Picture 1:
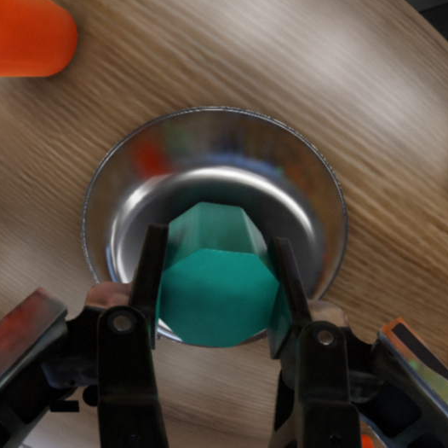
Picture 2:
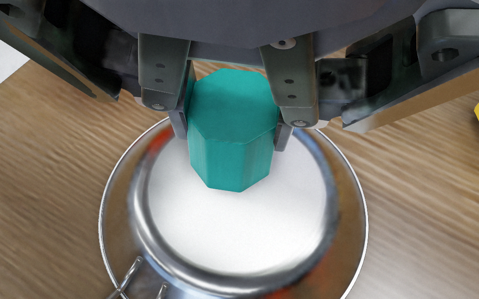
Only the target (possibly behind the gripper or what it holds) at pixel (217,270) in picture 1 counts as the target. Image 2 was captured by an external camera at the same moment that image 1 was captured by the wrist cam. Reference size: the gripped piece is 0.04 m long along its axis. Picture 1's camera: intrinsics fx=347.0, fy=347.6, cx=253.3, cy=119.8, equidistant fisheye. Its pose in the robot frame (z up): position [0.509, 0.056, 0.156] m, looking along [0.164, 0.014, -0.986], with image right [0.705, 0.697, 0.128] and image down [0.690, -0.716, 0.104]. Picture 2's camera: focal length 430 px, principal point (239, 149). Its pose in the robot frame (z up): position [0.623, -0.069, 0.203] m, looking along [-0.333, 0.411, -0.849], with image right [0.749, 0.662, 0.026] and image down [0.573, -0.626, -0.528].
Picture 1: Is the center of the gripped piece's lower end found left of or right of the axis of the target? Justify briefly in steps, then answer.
Leading end at (213, 245), target at (217, 270)
Gap along the axis ≈ 3.0 mm
Pushed straight on, it lands at (213, 242)
Its miss has a component of 2.7 px left
Scale that way ≈ 2.38 px/mm
Offset = 2.7 / 2.38 = 1.1 mm
Final answer: Left
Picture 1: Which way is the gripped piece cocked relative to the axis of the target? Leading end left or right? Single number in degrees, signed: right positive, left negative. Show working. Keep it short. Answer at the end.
Leading end at (213, 245)
30 mm back along its center line: (216, 285)
If it were straight, that would be at (215, 285)
The difference has a component of 1.3 px right
At about 3.06 px/mm, that's 1.3 / 3.06 = 0.4 mm
Its back end leans asin(0.4 / 30) = 1° that way, so its leading end points left
Final answer: -1
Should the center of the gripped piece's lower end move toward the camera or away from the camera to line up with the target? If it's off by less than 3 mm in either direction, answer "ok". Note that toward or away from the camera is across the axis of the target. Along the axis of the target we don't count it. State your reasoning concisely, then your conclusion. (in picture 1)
Picture 1: leading end at (213, 245), target at (217, 270)
Picture 2: leading end at (231, 156), target at (235, 184)
Let g be the gap along the axis, d the offset away from picture 1's camera, and s the offset to the right in picture 1
s ≈ -1.1 mm
In picture 1 it looks -10.1 mm out along the axis: 0.51 g + 0.86 d + 0.01 s = -10.1
In picture 2 it looks 13.2 mm out along the axis: 0.46 g - 0.88 d + 0.09 s = 13.2
Solving: g = 3.0 mm, d = -13.5 mm
Final answer: Away
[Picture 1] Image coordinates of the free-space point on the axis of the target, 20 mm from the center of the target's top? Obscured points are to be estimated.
(219, 296)
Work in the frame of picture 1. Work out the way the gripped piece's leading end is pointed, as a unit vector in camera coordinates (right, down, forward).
[-0.14, -0.10, 0.98]
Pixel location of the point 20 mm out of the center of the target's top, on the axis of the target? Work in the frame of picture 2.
(236, 162)
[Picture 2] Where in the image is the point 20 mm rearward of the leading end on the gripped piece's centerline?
(233, 132)
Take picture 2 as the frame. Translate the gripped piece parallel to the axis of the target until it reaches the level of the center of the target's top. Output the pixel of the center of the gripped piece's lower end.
(231, 159)
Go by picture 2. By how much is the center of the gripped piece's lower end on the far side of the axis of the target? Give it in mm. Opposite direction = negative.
13.4
